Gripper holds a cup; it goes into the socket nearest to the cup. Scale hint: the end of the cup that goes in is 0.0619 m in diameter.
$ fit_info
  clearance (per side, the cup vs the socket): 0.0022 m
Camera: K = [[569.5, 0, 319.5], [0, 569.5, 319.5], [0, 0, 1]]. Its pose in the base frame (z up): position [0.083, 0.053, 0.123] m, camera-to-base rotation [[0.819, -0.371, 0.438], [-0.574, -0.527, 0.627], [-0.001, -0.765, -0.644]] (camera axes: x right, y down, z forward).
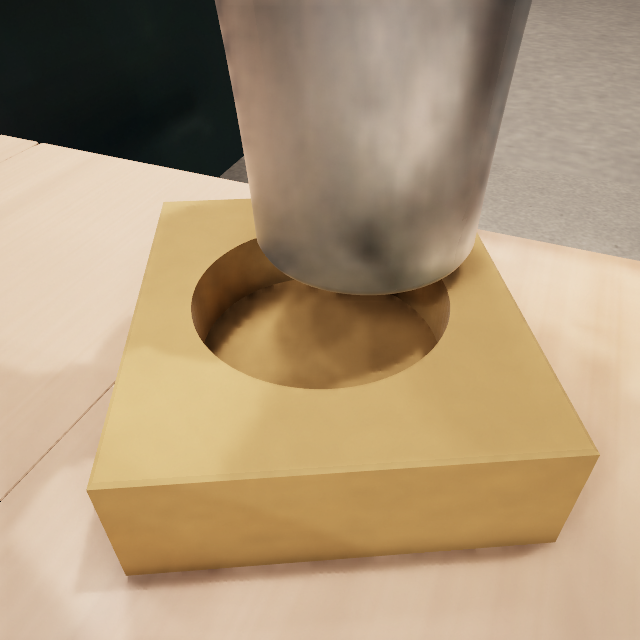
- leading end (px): [364, 234]
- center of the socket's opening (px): [320, 294]
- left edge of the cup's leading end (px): [259, 233]
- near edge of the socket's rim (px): [313, 389]
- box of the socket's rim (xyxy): [191, 227, 450, 388]
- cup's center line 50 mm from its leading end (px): [370, 42]
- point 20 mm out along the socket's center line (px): [320, 226]
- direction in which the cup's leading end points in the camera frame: [0.02, 0.77, 0.64]
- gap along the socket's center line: 0.45 cm
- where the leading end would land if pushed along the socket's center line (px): [363, 247]
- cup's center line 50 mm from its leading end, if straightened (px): [374, 43]
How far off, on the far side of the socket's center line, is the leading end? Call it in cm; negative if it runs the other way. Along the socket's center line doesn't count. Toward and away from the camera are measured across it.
2.24
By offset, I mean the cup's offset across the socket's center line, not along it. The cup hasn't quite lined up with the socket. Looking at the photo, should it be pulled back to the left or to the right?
It should be pulled back to the left.
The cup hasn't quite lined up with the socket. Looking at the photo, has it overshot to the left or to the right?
It has overshot to the right.
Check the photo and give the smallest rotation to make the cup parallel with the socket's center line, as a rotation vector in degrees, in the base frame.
[1, 1, 0]
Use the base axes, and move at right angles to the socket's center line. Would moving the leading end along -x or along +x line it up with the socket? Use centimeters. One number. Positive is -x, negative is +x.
2.26
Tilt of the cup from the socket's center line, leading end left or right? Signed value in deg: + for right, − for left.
1
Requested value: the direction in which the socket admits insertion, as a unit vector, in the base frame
[0.00, 0.00, -1.00]
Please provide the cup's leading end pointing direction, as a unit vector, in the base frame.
[0.01, -0.01, -1.00]
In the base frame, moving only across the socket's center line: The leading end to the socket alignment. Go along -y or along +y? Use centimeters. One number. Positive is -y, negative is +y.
1.08
